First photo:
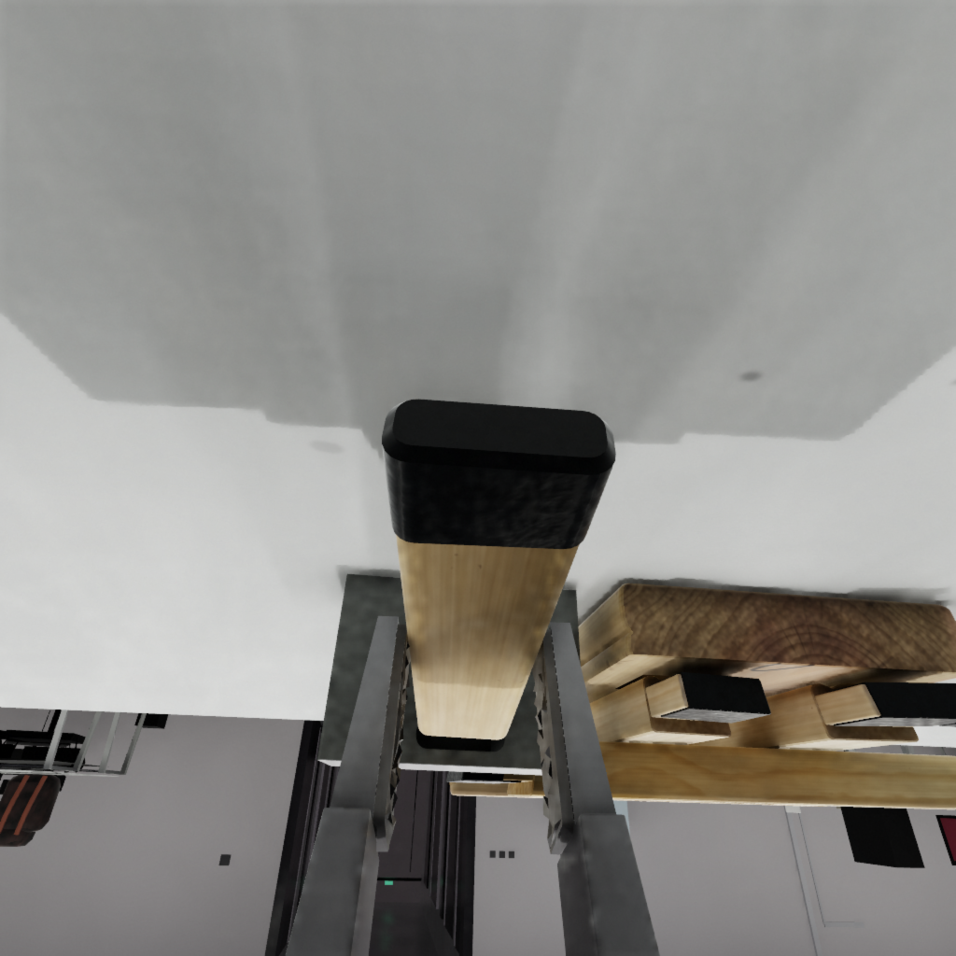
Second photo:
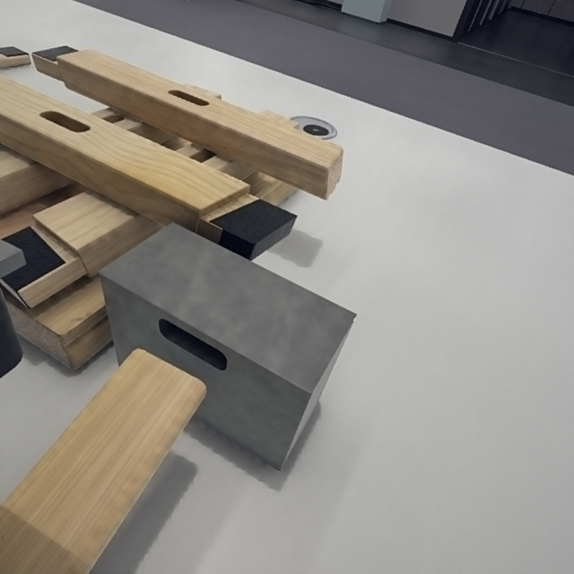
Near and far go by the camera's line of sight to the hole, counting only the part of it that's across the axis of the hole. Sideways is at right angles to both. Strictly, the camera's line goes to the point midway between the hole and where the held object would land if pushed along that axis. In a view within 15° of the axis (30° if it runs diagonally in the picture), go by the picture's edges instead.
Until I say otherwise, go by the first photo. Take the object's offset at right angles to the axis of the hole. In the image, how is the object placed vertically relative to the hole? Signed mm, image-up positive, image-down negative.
+1.7 mm

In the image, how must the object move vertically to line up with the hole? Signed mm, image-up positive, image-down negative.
-1.7 mm

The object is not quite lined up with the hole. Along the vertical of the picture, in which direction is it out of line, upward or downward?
Upward

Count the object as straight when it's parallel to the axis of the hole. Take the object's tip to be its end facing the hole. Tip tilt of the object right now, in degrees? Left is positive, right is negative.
-3°

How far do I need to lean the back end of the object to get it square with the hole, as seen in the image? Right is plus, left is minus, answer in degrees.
3°

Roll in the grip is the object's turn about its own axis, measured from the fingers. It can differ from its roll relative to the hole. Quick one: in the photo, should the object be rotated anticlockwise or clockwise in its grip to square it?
It should be rotated anticlockwise in its grip.

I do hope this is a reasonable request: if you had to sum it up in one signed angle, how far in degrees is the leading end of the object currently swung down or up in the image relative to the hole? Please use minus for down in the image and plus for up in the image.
-8°

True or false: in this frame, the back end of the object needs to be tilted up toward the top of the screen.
False
